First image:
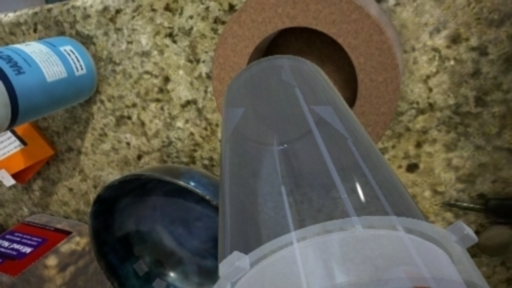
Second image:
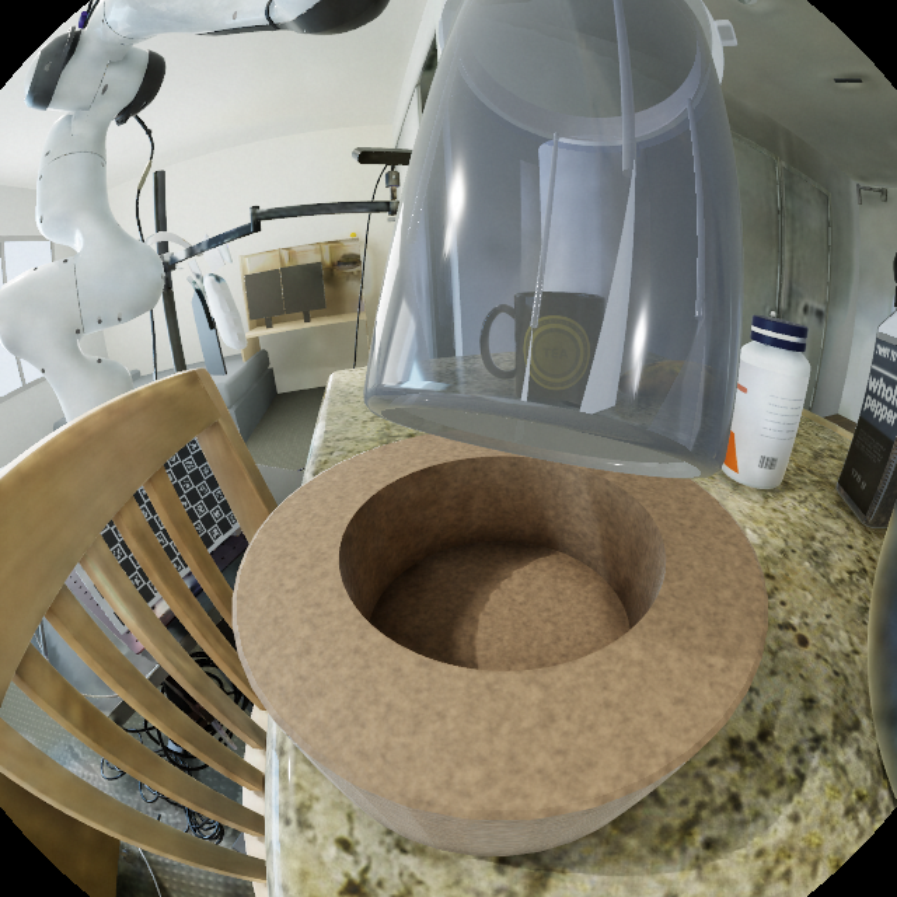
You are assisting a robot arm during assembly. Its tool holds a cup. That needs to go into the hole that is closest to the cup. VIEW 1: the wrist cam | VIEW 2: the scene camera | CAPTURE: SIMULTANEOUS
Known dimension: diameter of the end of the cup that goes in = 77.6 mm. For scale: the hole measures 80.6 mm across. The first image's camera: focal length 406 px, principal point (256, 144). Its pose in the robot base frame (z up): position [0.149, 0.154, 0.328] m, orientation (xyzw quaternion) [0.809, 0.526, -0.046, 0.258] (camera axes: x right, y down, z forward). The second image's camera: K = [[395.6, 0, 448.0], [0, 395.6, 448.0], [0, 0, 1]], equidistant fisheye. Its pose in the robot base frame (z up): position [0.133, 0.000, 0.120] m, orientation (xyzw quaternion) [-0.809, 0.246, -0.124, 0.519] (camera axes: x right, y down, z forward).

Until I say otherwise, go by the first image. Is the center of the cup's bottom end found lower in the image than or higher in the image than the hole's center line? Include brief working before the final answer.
Leading end at (277, 104), hole at (298, 86)
Gap along the axis ≈ 25.1 mm
Pushed straight in, it lands at (288, 93)
Its miss has a component of 8.2 px toward the bottom of the picture
Scale that way ≈ 1.39 px/mm
Offset = 8.2 / 1.39 = 5.9 mm
Answer: lower
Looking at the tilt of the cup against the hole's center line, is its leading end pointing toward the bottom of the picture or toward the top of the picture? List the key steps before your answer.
Leading end at (277, 104)
50 mm back along its center line: (292, 154)
If it were straight, that would be at (249, 130)
The difference has a component of 23.3 px toward the bottom of the picture
At about 1.68 px/mm, that's 23.3 / 1.68 = 13.9 mm
Its tail end leans asin(13.9 / 50) = 16° that way, so its leading end points toward the top of the picture
Answer: up
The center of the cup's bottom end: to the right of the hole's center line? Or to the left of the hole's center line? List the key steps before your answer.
Leading end at (277, 104), hole at (298, 86)
Gap along the axis ≈ 25.1 mm
Pushed straight in, it lands at (288, 93)
Its miss has a component of 10.0 px to the left
Scale that way ≈ 1.39 px/mm
Offset = 10.0 / 1.39 = 7.2 mm
Answer: left
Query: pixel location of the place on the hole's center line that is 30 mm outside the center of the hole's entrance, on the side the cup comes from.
(286, 98)
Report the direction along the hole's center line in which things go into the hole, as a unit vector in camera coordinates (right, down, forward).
[0.35, -0.37, 0.86]
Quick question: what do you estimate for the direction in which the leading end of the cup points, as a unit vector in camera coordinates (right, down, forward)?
[-0.13, -0.63, 0.77]
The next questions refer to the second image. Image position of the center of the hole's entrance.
(503, 530)
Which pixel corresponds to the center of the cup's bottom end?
(540, 448)
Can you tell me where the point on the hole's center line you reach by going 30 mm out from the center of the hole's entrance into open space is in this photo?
(504, 415)
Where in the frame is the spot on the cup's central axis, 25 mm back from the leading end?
(559, 333)
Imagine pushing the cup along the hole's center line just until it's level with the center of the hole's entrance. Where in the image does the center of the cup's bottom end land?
(533, 545)
